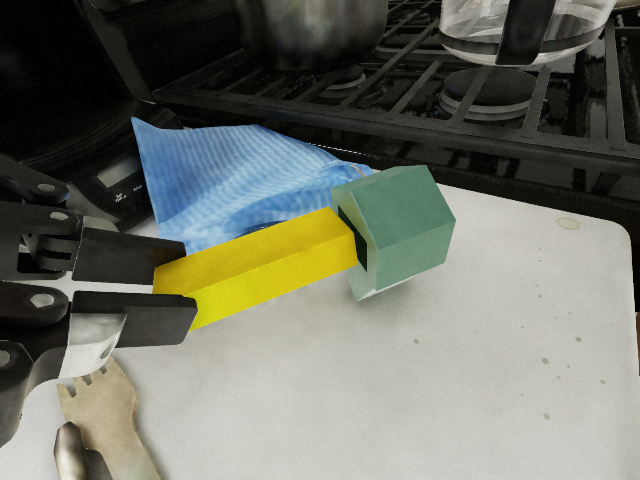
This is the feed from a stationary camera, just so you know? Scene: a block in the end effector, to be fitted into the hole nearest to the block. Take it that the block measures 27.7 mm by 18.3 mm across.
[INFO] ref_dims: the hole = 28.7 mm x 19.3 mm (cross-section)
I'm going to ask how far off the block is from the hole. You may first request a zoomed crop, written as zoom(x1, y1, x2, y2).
zoom(90, 80, 410, 400)
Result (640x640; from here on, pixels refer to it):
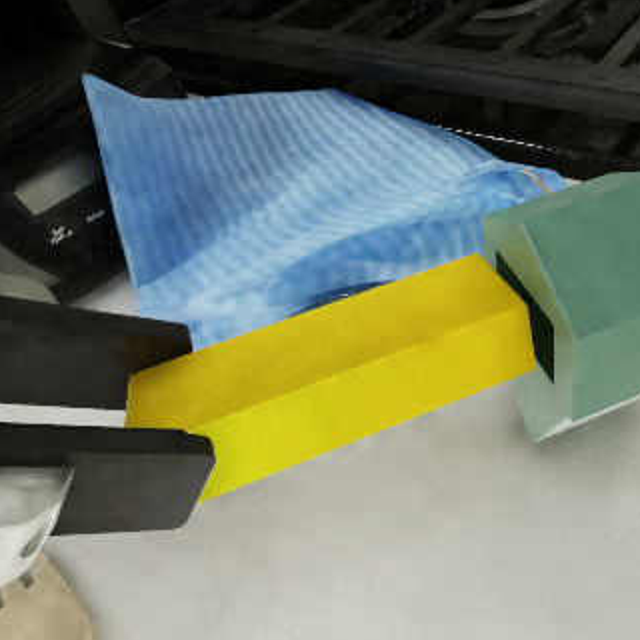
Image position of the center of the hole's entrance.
(524, 315)
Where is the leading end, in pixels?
(506, 308)
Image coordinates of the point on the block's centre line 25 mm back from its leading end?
(406, 345)
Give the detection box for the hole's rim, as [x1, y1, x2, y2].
[495, 247, 554, 385]
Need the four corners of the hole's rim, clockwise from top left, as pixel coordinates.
(495, 247), (554, 325), (554, 385), (500, 306)
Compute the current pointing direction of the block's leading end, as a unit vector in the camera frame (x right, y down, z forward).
[0.92, -0.34, 0.20]
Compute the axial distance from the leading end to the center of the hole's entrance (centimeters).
0.23
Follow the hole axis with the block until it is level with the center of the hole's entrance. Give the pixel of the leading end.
(515, 304)
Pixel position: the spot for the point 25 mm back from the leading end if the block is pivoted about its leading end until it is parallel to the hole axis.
(406, 344)
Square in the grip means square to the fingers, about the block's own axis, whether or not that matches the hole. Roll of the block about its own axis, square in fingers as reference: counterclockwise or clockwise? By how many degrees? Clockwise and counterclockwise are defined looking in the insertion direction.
11 degrees counterclockwise
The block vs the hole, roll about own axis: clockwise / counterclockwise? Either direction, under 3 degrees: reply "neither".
Counterclockwise
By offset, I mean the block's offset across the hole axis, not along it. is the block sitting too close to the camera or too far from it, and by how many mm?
too far from the camera, 3.2 mm
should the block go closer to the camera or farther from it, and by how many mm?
closer to the camera, 3.2 mm
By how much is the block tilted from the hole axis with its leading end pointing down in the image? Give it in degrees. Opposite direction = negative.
0
